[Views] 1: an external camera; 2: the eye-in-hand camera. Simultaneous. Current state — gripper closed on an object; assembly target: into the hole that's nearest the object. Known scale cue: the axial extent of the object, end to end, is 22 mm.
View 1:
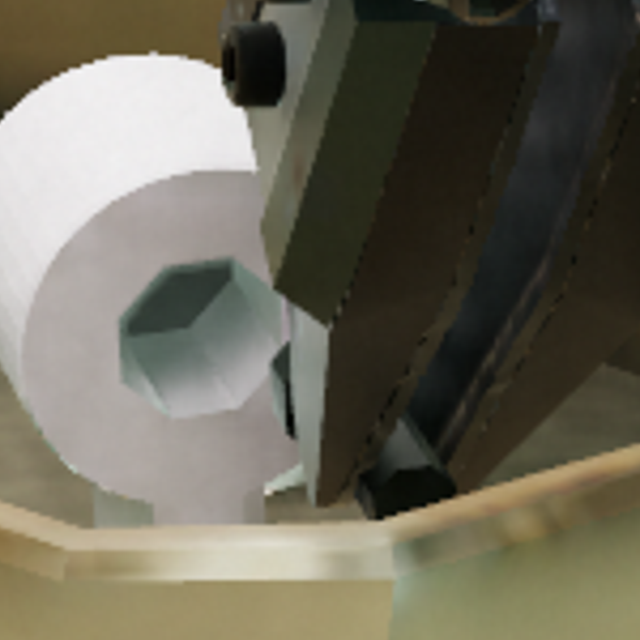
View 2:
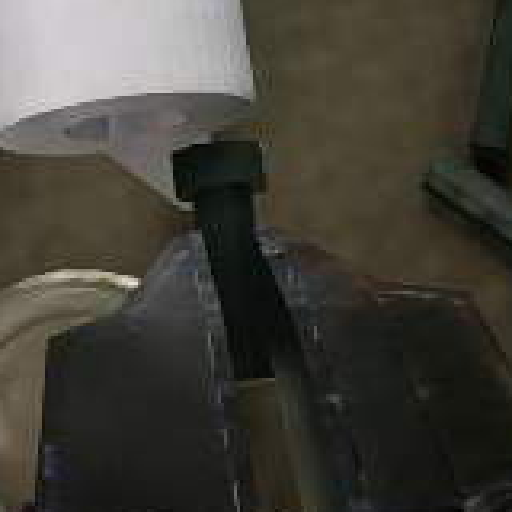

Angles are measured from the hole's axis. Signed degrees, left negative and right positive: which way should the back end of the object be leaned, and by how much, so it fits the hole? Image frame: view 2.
+2°
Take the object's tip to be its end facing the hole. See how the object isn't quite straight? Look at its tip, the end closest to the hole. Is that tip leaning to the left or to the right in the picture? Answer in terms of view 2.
Right
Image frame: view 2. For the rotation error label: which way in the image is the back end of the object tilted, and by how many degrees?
Left, 2°
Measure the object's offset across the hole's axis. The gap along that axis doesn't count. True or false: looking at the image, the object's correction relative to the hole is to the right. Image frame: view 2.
False
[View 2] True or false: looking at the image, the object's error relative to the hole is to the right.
True
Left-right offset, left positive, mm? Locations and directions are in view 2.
-8.3 mm
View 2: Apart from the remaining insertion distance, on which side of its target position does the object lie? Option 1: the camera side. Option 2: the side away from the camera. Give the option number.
2
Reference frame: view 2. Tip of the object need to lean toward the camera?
Yes
